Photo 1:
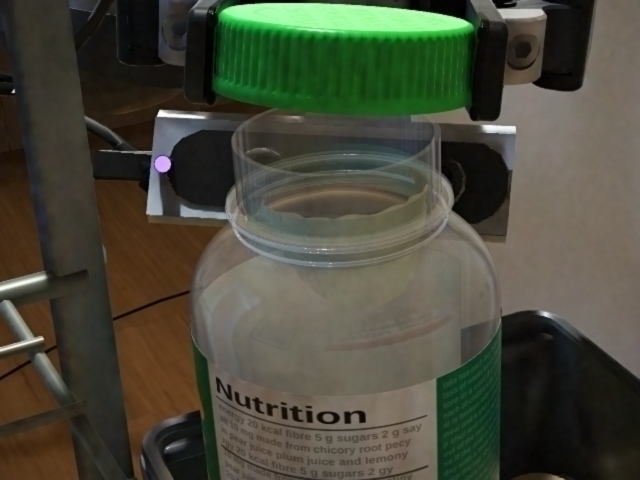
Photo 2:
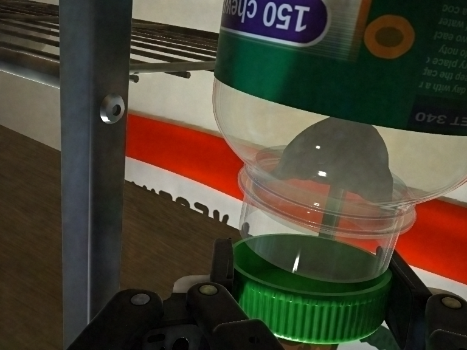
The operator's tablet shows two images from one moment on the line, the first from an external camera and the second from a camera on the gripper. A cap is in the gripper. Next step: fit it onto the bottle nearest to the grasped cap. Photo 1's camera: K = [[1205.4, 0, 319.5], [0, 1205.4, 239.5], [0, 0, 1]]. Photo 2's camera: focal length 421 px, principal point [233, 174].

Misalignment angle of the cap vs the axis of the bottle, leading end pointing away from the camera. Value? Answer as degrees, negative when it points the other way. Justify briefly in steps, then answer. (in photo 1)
Leading end at [341, 91]
10 mm back along its center line: [344, 46]
If it were straight, that would be at [339, 48]
The difference has a component of 2.7 px farther from the camera
At about 1.41 px/mm, that's 2.7 / 1.41 = 1.9 mm
Its back end leans asin(1.9 / 10) = 11° that way, so its leading end points closer to the camera
Answer: -11

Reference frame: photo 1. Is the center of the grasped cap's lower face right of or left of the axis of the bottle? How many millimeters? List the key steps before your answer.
Leading end at [341, 91], bottle at [335, 133]
Gap along the axis ≈ 13.9 mm
Pushed straight on, it lands at [344, 147]
Its miss has a component of 7.8 px right
Scale that way ≈ 4.25 px/mm
Offset = 7.8 / 4.25 = 1.8 mm
Answer: 1.8 mm right

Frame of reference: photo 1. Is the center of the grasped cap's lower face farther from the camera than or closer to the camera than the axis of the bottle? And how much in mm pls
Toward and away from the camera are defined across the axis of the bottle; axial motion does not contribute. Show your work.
Leading end at [341, 91], bottle at [335, 133]
Gap along the axis ≈ 13.9 mm
Pushed straight on, it lands at [344, 147]
Its miss has a component of 15.1 px closer to the camera
Scale that way ≈ 1.63 px/mm
Offset = 15.1 / 1.63 = 9.3 mm
Answer: 9.3 mm closer

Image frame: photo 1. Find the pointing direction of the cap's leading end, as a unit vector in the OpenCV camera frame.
[-0.05, 0.96, 0.28]

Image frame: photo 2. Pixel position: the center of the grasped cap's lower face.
[306, 258]

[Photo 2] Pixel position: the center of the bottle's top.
[312, 237]

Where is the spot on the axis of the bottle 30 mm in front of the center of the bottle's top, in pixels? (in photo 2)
[294, 309]

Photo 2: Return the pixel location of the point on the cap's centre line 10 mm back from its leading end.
[304, 284]

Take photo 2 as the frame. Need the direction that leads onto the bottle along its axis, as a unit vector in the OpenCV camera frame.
[0.14, -0.92, -0.36]

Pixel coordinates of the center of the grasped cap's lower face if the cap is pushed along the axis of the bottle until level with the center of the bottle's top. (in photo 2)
[314, 225]

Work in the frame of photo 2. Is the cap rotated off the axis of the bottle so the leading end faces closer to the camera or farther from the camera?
farther

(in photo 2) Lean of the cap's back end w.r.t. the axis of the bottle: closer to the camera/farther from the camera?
closer
